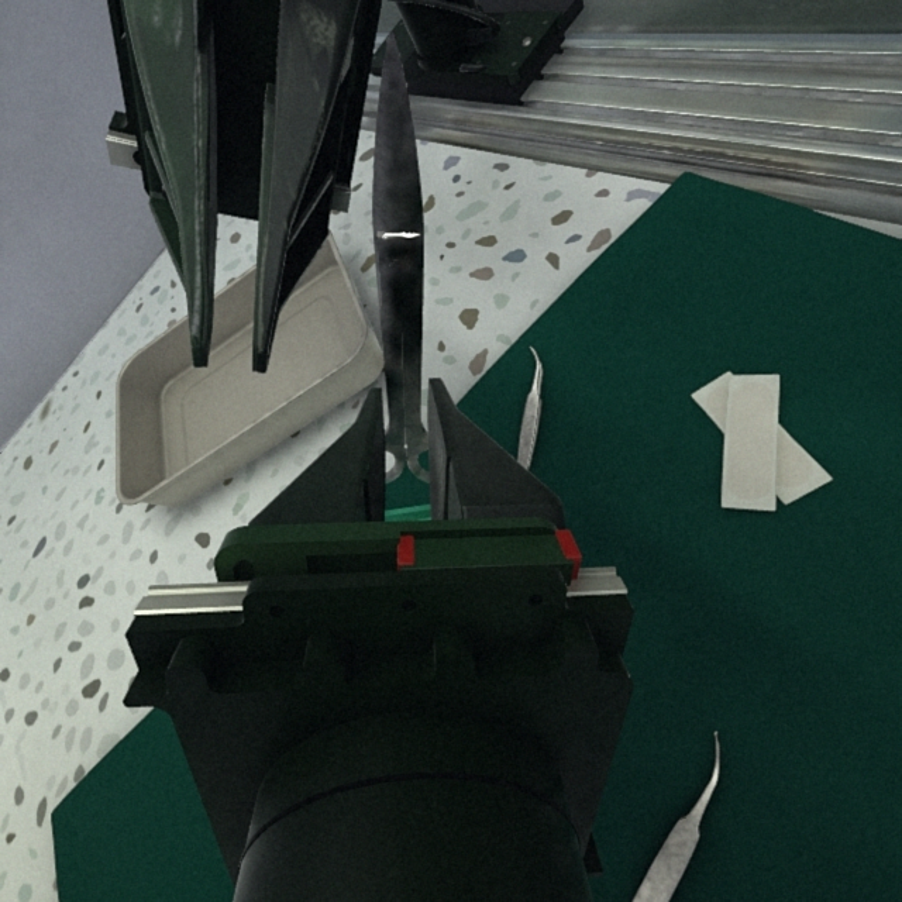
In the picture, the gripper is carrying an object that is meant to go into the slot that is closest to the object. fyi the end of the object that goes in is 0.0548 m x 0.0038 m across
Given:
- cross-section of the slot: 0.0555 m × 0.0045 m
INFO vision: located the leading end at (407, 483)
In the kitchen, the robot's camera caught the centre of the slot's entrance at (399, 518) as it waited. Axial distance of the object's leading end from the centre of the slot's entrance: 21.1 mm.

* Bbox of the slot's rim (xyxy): [331, 504, 465, 532]
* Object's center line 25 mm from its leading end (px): (405, 440)
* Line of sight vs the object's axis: 37°
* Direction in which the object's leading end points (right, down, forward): [-0.04, 0.66, 0.75]
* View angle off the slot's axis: 39°
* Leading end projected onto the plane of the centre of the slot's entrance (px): (409, 518)
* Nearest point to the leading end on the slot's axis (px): (396, 483)
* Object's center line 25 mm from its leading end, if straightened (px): (404, 435)
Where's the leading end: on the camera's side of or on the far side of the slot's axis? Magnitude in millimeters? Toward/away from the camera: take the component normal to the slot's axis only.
0.5 mm to the camera's side
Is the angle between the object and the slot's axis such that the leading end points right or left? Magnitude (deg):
0°
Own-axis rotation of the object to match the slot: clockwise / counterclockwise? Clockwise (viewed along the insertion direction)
Counterclockwise
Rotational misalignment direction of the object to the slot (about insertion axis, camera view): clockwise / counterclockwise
clockwise
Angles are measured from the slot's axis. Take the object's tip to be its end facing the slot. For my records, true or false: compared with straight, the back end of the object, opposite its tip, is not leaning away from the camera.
True
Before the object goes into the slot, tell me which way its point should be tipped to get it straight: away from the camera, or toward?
Toward
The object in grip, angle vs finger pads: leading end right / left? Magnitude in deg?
1° right
